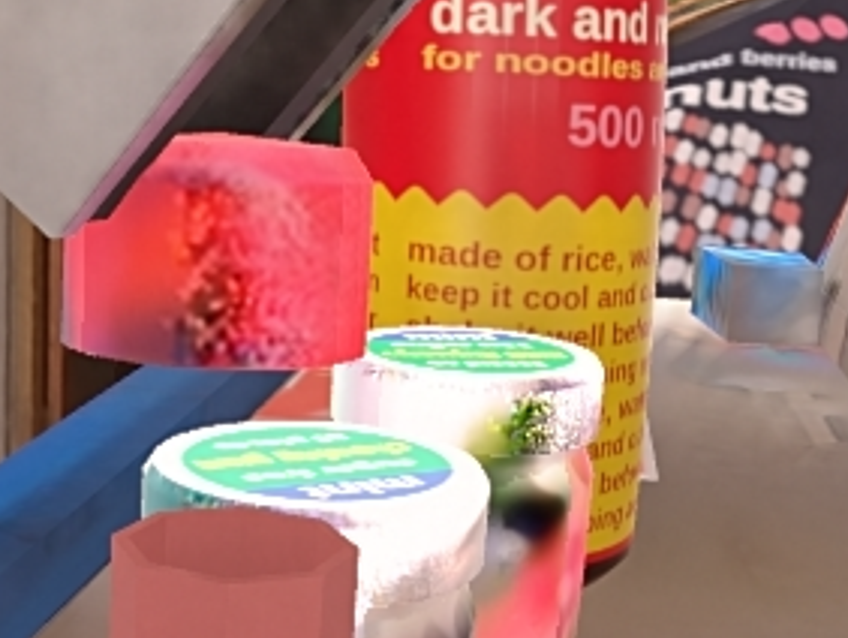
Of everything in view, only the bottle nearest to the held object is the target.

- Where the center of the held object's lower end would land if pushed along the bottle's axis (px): [208, 527]
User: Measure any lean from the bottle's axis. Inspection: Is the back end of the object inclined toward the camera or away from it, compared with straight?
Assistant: The back end is inclined 4° away from the camera.
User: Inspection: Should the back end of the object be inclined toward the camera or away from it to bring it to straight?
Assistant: The back end should be inclined 4° toward the camera.
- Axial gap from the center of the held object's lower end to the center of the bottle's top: 17.8 mm
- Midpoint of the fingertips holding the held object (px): [89, 144]
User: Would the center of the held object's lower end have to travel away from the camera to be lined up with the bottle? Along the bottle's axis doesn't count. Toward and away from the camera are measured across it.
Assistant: No
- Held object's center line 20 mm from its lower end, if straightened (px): [216, 137]
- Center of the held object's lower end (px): [213, 349]
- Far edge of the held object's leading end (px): [214, 330]
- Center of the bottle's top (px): [235, 541]
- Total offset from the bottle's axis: 4.8 mm
